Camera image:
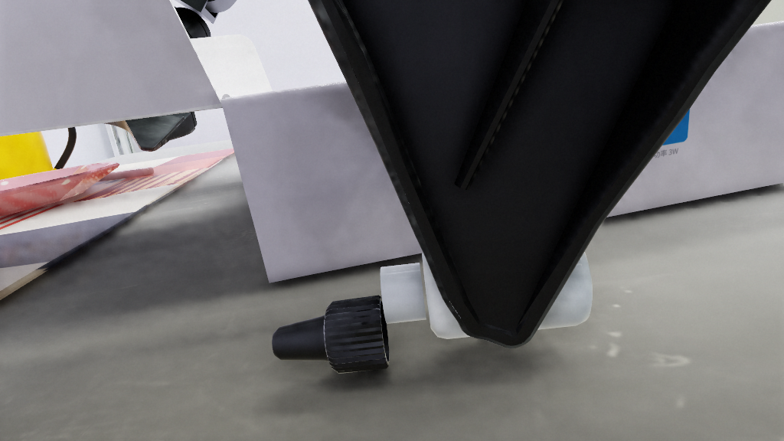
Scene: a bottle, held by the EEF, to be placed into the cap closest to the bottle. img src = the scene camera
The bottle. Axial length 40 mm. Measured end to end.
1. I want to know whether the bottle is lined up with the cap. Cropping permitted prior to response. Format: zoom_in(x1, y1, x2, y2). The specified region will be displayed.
zoom_in(260, 170, 510, 420)
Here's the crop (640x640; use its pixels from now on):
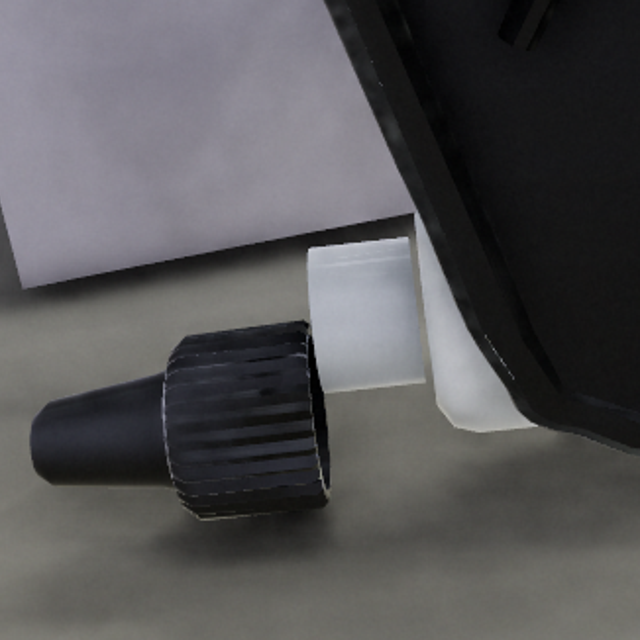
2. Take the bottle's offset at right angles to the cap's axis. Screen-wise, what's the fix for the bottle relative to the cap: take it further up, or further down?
Take it further down on the screen.
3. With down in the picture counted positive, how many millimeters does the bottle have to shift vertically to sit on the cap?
7 mm
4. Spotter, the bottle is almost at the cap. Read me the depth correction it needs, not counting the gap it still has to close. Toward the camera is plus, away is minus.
-3 mm
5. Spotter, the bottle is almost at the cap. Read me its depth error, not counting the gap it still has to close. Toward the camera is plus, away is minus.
+3 mm
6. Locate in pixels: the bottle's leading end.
x=317, y=320
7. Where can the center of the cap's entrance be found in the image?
x=319, y=410
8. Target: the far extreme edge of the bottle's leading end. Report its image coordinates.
x=323, y=322
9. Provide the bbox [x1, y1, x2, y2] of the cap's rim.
[307, 334, 329, 490]
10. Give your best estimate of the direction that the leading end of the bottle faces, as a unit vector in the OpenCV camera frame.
[-0.99, 0.12, 0.05]
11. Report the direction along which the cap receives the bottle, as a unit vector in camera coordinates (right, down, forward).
[-0.99, 0.13, 0.04]
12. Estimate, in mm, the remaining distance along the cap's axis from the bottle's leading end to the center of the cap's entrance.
1 mm
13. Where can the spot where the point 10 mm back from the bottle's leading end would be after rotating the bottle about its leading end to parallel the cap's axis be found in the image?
x=438, y=304
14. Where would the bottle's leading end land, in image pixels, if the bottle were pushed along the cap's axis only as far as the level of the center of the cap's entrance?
x=305, y=321
